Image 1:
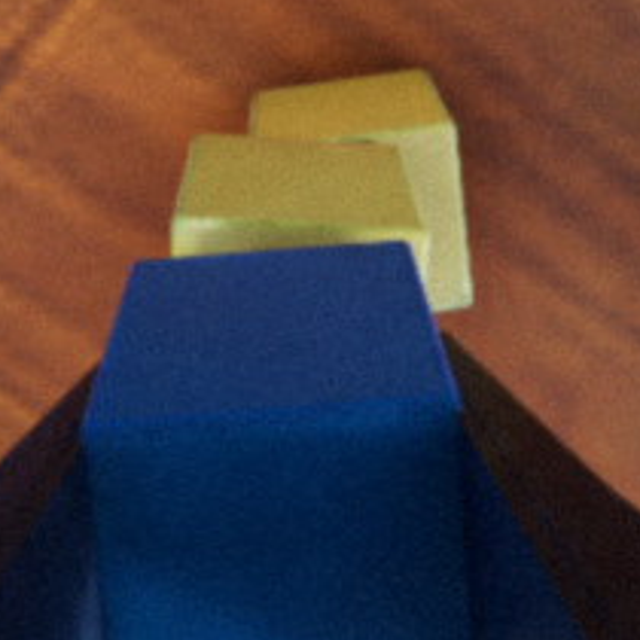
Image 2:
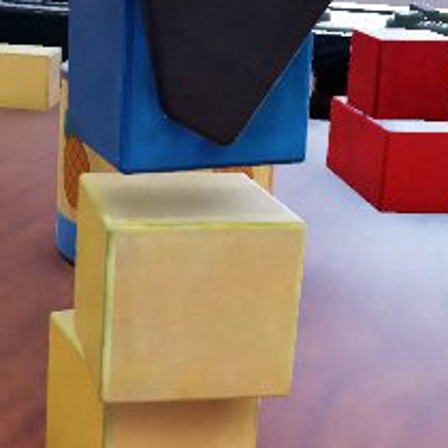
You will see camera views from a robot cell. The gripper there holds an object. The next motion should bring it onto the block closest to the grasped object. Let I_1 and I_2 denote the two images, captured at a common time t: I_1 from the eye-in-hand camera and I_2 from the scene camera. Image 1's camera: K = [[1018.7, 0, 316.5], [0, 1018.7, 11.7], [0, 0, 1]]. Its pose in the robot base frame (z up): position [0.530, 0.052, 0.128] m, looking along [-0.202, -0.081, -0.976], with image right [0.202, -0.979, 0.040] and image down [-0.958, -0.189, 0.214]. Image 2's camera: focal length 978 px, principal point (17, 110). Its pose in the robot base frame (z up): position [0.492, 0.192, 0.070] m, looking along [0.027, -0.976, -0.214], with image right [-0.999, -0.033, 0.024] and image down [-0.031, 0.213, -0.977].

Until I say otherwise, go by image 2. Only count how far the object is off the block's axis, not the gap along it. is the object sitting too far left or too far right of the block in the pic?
too far left
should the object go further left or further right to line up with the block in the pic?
further right
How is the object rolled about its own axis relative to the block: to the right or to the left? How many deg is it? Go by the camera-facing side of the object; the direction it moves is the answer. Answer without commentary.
6° right
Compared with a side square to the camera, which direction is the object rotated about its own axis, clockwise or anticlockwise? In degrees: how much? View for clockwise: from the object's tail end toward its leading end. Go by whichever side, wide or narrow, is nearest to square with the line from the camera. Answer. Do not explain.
23° anticlockwise
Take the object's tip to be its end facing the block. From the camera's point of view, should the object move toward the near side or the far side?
Toward the far side.
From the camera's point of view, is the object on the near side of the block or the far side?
The near side.
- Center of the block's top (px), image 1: (296, 348)
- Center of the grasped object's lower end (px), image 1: (280, 378)
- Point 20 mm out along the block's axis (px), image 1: (300, 461)
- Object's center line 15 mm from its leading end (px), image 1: (281, 468)
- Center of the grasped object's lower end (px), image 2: (179, 146)
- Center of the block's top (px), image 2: (183, 195)
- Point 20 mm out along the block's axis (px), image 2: (190, 74)
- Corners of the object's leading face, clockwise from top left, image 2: (65, 130), (226, 122), (309, 165), (120, 176)
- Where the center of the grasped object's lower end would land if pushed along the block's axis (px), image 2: (176, 199)
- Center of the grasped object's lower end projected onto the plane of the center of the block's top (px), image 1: (280, 334)
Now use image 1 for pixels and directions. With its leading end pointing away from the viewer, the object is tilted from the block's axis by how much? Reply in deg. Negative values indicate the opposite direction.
1
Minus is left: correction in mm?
2 mm
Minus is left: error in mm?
-2 mm
